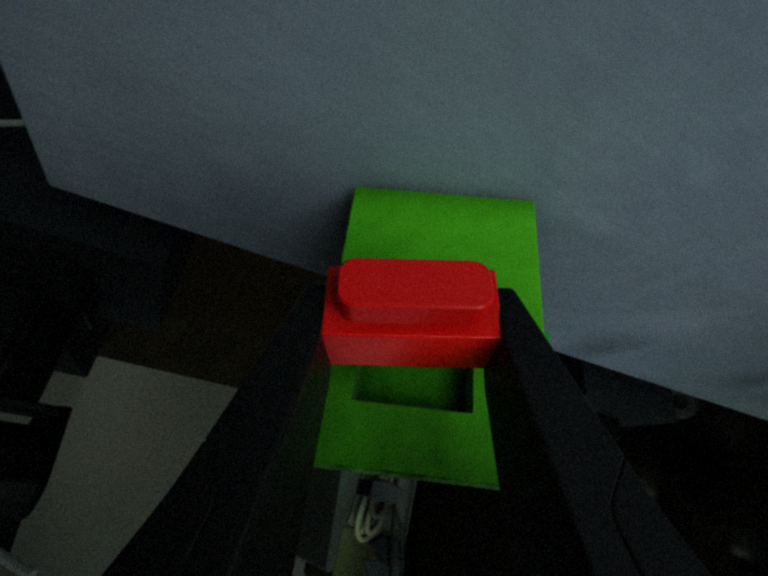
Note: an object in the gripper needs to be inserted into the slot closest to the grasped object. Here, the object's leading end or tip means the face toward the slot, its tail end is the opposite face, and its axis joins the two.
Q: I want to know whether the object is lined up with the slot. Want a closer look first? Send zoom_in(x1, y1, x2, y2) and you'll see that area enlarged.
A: zoom_in(290, 260, 520, 490)
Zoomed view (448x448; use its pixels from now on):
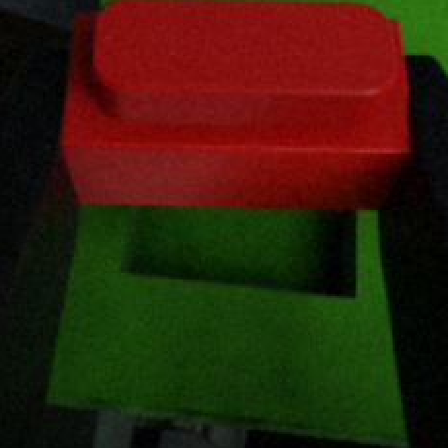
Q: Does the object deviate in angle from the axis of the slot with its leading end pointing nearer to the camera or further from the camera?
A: Nearer
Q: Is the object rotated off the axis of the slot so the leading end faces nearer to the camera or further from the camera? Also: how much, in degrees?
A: 3 degrees nearer
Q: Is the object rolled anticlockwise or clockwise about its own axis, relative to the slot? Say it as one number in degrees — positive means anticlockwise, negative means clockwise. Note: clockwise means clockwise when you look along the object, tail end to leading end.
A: 5
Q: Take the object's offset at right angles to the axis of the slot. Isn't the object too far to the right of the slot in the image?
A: No
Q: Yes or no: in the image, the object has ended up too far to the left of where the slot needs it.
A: Yes
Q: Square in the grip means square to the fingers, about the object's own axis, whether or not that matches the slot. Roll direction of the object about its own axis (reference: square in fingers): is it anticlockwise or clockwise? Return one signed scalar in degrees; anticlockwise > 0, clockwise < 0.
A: 1
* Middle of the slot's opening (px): (241, 229)
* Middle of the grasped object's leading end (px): (227, 145)
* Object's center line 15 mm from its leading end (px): (234, 80)
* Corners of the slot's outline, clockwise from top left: (135, 166), (357, 189), (356, 298), (119, 272)
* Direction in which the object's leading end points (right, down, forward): [0.00, 0.51, 0.86]
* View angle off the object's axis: 24 degrees
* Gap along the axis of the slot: 33.6 mm
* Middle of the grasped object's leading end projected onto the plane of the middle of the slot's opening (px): (217, 225)
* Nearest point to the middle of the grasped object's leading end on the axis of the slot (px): (259, 150)
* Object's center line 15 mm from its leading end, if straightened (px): (233, 89)
